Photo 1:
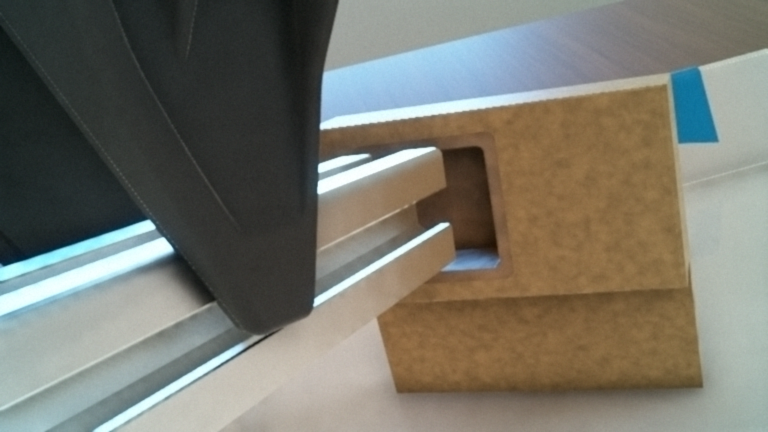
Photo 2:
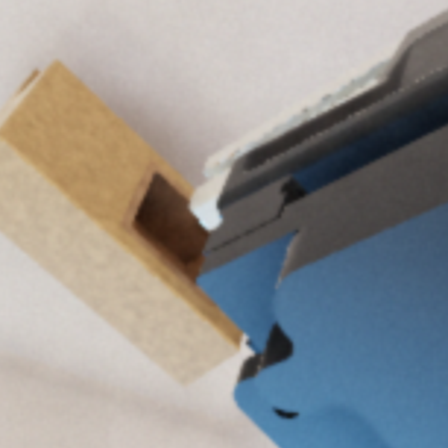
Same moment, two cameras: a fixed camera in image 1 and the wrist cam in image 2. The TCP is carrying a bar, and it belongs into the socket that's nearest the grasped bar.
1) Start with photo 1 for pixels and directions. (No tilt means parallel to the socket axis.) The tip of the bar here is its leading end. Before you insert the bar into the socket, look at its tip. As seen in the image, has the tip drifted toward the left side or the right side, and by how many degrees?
The right side, 6 degrees

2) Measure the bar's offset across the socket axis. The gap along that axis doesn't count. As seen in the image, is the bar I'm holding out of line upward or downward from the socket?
upward

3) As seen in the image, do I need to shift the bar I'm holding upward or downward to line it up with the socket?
downward

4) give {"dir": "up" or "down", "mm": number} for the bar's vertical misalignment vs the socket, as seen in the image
{"dir": "up", "mm": 3.9}

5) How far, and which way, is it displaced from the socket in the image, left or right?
2.6 mm left

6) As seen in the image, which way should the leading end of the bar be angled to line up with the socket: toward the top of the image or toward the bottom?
top

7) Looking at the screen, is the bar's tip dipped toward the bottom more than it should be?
Yes

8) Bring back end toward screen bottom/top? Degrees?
Toward screen bottom, 2°
